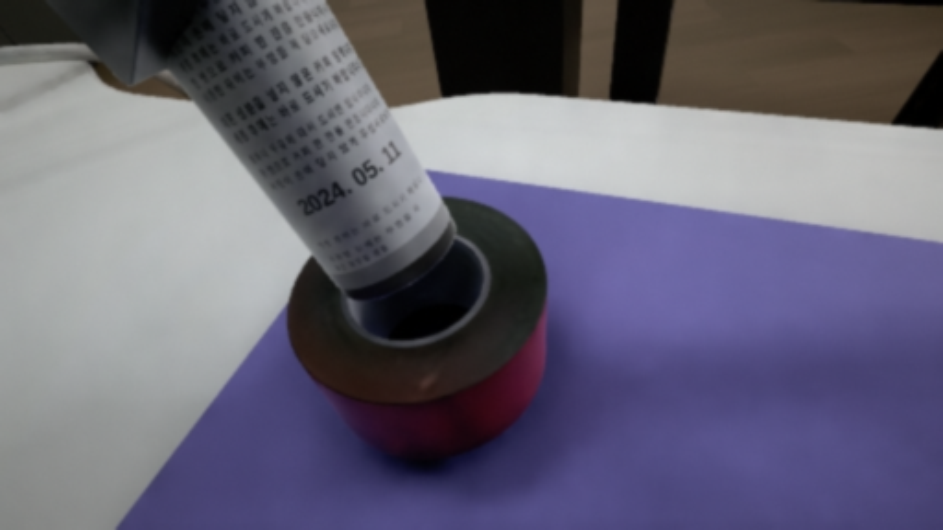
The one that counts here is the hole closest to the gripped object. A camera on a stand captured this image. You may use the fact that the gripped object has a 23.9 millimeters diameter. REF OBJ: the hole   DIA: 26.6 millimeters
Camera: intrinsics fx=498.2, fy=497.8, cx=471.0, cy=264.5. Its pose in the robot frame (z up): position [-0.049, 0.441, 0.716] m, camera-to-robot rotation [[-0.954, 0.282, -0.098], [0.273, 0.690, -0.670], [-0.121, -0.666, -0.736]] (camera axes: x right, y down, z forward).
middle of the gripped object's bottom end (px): (402, 261)
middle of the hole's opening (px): (414, 282)
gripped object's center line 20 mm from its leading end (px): (339, 168)
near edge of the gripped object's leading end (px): (404, 292)
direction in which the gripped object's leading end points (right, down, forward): [0.46, 0.77, 0.45]
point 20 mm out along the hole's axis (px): (390, 205)
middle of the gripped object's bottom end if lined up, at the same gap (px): (405, 254)
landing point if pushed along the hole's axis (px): (411, 288)

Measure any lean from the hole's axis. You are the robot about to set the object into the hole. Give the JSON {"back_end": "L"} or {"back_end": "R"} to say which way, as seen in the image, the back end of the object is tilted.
{"back_end": "L"}

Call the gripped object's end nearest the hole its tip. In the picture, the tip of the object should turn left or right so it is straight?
left

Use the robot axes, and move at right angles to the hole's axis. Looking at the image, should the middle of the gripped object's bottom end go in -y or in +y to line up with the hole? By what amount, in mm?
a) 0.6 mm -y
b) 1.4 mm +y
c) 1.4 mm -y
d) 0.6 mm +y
c

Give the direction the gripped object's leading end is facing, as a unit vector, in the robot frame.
[-0.26, 0.35, -0.90]

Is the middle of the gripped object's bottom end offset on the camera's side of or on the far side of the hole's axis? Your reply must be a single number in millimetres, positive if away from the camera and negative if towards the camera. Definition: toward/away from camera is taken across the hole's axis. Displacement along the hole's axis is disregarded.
-1.4

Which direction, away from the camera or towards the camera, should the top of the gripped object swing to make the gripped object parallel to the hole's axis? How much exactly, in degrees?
22 degrees towards

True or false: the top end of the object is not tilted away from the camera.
False

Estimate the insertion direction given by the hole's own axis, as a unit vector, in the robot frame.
[0.00, 0.00, -1.00]

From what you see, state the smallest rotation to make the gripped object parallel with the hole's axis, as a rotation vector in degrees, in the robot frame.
[-21, -16, 0]
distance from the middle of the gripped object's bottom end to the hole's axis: 1.7 mm
